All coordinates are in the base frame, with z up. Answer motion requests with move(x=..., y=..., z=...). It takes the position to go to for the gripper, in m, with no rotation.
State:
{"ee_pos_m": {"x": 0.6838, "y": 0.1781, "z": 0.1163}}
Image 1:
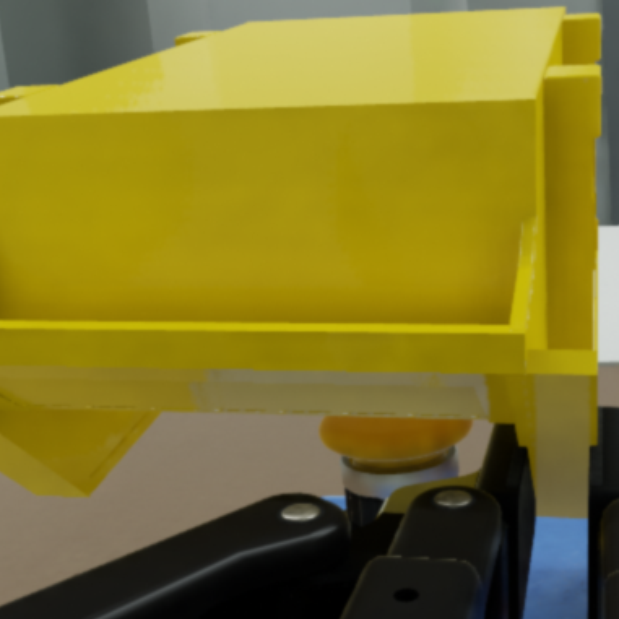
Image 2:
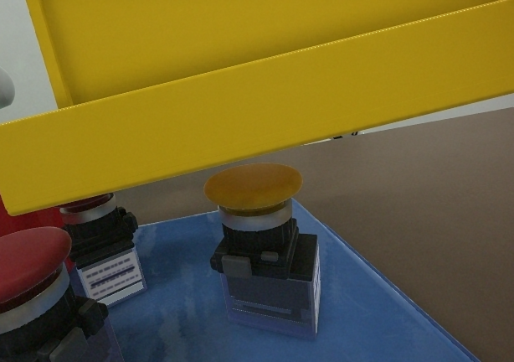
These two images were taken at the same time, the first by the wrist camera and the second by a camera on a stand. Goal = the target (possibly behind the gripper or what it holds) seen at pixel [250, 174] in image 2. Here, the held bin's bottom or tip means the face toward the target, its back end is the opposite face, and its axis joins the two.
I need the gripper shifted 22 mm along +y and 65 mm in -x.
move(x=0.6188, y=0.2001, z=0.1163)
